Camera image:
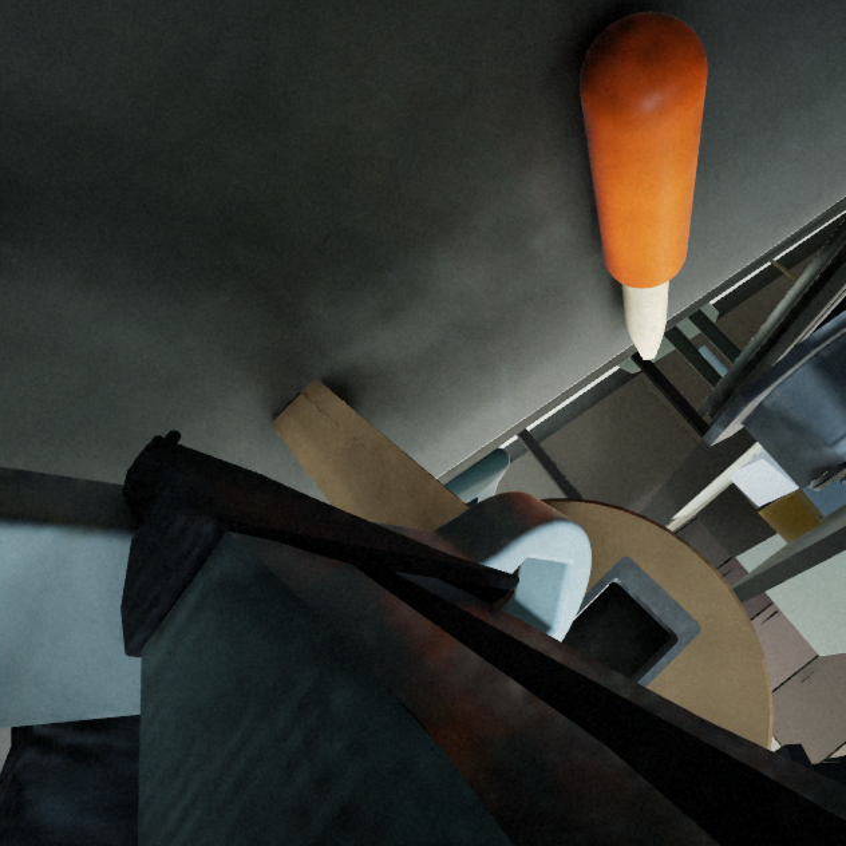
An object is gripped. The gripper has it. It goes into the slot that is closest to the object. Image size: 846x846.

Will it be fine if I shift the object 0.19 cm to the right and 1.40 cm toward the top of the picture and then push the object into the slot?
Not yet. That move goes the wrong way. Tilt the object's back end 26 degrees to the right, pivoting on its leading end. Turn it 13 degrees clockwise, as seen from its back end. Move the object 0.19 cm to the right and 1.40 cm toward the bottom of the picture. Then guide it straight in.
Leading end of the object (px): (549, 609)
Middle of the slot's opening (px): (565, 690)
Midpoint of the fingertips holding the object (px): (124, 566)
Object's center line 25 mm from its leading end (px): (471, 608)
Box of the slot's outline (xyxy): [452, 575, 680, 809]
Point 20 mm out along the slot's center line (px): (560, 702)
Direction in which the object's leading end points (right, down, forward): [0.62, 0.20, 0.76]
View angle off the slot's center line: 6 degrees
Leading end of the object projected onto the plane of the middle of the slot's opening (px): (550, 609)
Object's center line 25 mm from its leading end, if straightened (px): (540, 608)
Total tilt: 26 degrees
